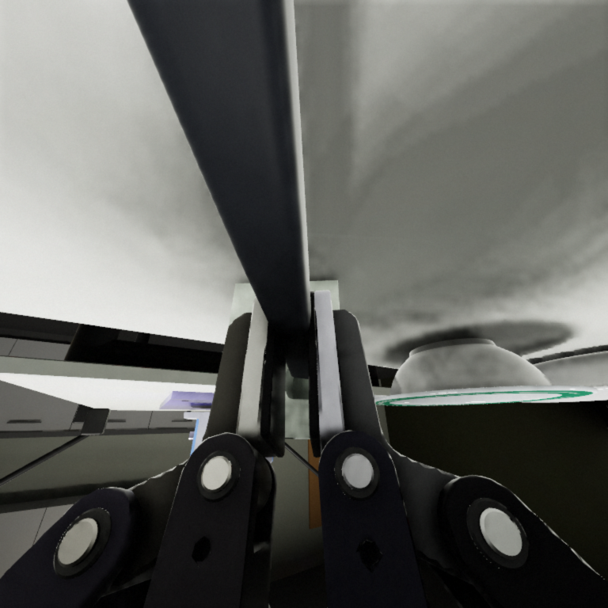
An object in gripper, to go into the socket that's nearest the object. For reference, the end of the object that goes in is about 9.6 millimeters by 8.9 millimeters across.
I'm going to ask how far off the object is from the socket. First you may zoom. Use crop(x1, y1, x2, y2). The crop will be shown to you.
crop(260, 330, 360, 430)
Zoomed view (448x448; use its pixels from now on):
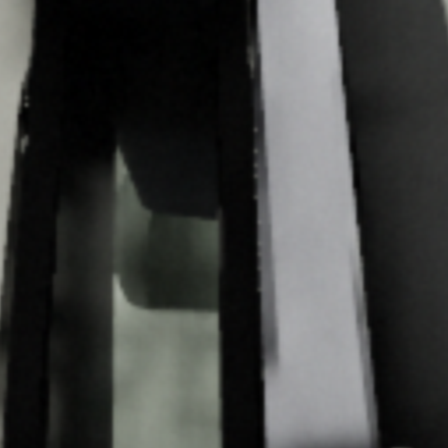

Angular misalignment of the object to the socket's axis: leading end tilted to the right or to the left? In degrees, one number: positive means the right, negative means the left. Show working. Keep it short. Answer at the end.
Leading end at [191, 172]
30 mm back along its center line: [159, 40]
If it were straight, that would be at [149, 81]
The difference has a component of 9.4 px to the right
At about 14.82 px/mm, that's 9.4 / 14.82 = 0.6 mm
Its back end leans asin(0.6 / 30) = 1° that way, so its leading end points to the left
Answer: -1

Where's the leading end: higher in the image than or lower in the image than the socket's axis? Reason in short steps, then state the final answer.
Leading end at [191, 172], socket at [191, 234]
Gap along the axis ≈ 2.5 mm
Pushed straight in, it lands at [193, 177]
Its miss has a component of 56.5 px toward the top of the picture
Scale that way ≈ 11.2 px/mm
Offset = 56.5 / 11.2 = 5.0 mm
Answer: higher

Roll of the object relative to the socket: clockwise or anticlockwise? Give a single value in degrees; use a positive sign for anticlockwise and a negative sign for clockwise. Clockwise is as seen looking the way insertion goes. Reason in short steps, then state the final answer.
Across its leading end, its midline runs from [142, 168] to [240, 176]
Matched to the socket, that would run from [142, 172] to [240, 172]
So it's rolled about 5° clockwise
Answer: -5

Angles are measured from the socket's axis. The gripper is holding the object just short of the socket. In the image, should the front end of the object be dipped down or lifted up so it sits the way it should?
up

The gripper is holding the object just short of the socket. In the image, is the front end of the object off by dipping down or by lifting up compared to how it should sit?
down

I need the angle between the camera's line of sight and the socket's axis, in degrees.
10°

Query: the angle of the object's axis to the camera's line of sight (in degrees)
17°

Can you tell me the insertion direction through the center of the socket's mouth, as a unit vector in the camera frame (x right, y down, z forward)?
[0.09, 0.44, 0.89]
